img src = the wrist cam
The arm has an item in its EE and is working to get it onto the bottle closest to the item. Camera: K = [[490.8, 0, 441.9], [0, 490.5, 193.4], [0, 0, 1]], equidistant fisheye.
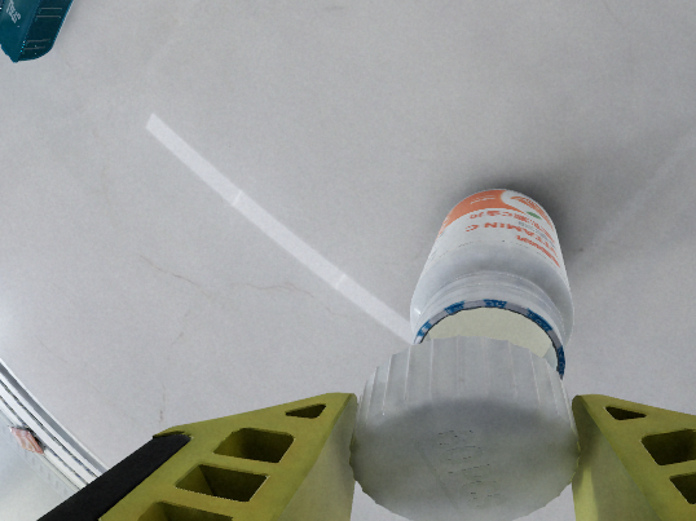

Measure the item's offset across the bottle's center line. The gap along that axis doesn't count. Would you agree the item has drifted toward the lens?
No

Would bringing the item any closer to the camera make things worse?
No

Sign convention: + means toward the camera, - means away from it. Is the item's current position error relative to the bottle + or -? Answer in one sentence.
The error is -.

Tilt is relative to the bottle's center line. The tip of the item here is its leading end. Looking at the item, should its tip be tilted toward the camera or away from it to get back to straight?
away

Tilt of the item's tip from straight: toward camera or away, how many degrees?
Toward, 4°

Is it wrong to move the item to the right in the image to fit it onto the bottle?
No

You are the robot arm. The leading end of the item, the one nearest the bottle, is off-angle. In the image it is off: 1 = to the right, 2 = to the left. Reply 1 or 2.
2
